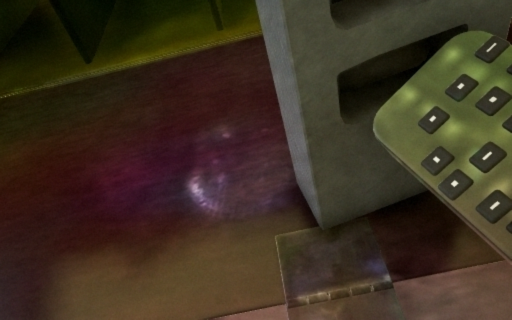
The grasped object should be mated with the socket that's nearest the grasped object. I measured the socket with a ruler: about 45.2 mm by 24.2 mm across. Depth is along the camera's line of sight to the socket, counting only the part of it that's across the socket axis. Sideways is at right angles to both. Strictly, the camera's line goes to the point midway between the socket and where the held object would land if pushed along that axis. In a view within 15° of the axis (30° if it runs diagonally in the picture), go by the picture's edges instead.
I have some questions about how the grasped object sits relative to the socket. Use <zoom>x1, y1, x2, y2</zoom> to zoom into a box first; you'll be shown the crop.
<zoom>242, 0, 512, 270</zoom>
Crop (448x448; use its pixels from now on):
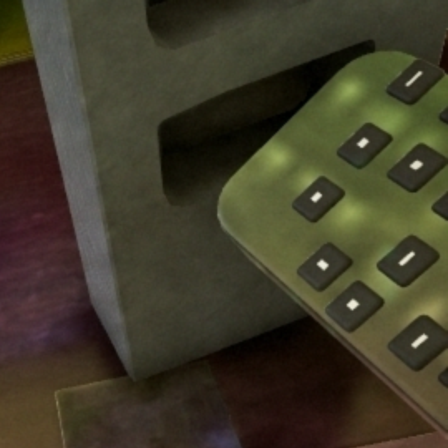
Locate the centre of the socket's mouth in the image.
(265,130)
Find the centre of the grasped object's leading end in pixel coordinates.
(294,146)
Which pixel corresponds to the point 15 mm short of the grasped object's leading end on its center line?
(357,191)
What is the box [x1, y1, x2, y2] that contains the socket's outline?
[156, 36, 377, 214]
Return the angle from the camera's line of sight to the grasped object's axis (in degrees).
60.7
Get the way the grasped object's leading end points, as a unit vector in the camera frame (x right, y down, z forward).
[-0.47, -0.63, 0.62]
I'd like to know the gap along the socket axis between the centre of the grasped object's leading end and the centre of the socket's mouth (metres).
0.010
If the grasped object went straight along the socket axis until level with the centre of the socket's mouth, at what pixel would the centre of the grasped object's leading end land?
(265,120)
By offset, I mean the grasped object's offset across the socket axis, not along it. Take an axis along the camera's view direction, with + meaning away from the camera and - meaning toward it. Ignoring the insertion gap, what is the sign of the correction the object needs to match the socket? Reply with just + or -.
+
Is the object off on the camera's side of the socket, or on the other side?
the camera's side
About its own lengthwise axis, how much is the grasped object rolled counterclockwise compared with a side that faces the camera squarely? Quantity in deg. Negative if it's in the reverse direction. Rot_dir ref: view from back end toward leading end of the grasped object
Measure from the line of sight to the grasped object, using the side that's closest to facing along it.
-12.5
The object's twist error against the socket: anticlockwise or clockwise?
The twist error is anticlockwise.
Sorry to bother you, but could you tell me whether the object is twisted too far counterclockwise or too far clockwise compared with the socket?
Counterclockwise
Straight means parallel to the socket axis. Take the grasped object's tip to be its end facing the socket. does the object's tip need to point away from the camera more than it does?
yes
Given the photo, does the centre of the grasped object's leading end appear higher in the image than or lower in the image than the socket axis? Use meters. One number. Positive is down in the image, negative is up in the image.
-0.001
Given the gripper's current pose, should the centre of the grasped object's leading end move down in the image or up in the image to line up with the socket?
Down
